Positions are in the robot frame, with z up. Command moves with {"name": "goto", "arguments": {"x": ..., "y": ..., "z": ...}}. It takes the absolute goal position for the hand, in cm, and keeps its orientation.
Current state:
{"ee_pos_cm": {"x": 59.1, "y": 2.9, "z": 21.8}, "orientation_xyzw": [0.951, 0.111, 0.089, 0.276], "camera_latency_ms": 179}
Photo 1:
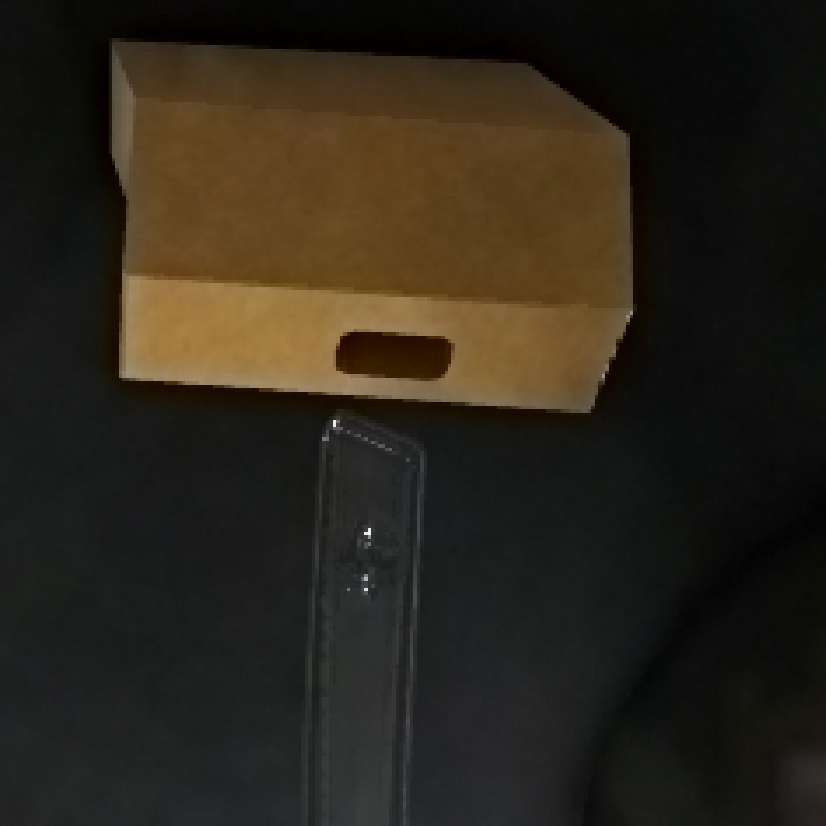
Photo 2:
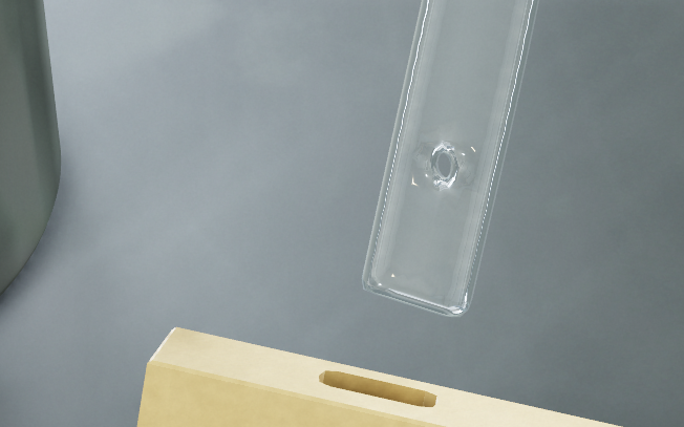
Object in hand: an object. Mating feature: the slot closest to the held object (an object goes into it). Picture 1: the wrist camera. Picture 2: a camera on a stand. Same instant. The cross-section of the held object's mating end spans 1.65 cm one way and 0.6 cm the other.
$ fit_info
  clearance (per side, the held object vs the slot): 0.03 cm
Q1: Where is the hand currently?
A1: {"x": 59.1, "y": 2.9, "z": 21.8}
